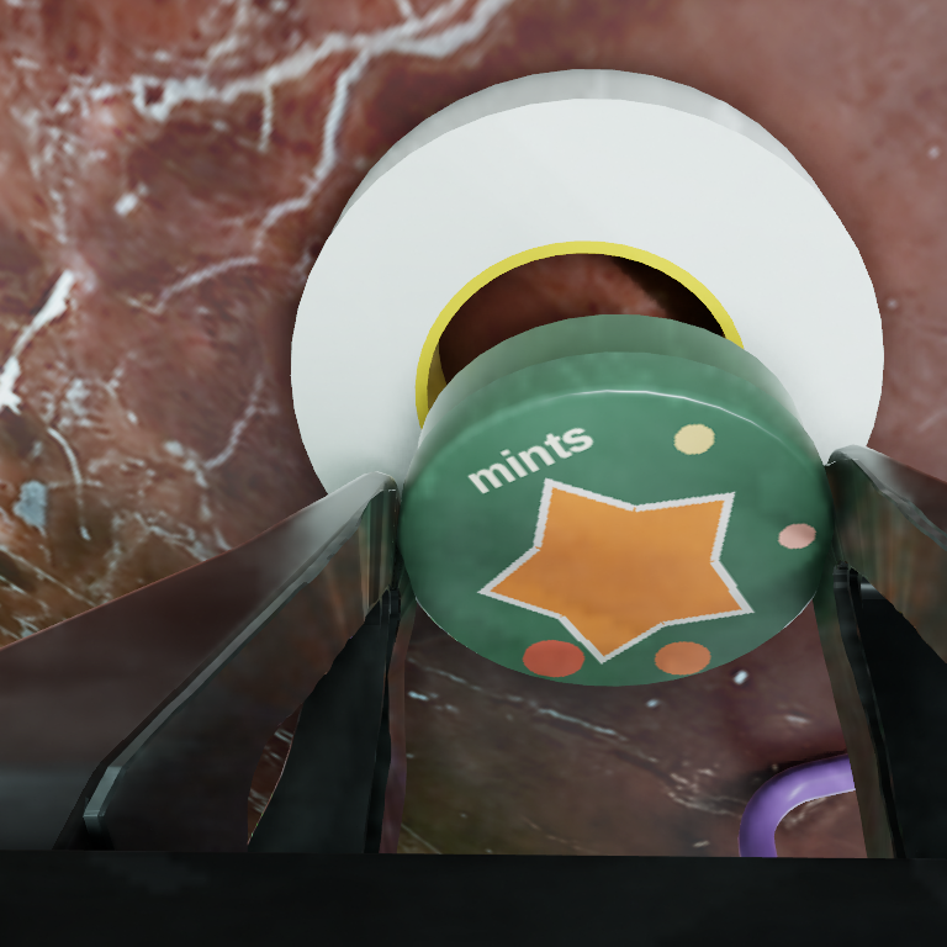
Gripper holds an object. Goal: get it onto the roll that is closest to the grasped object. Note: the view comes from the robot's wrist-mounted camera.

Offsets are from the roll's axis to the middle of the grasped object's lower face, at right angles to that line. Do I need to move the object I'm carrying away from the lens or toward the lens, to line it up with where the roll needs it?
I need to move it toward the lens.

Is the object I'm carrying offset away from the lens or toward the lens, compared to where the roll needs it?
It's offset away from the lens.

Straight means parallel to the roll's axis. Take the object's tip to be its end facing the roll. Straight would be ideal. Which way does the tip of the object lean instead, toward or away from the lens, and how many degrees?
Toward the lens, 11°

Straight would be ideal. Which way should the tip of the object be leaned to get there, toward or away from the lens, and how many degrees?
Away from the lens, 11°
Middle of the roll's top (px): (580, 400)
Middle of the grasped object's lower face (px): (607, 469)
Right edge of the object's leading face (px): (804, 459)
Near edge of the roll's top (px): (561, 98)
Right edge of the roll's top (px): (884, 382)
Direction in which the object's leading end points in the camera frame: [0.06, -0.68, 0.73]
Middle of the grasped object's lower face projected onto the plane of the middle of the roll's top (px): (605, 440)
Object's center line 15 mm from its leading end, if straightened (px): (612, 542)
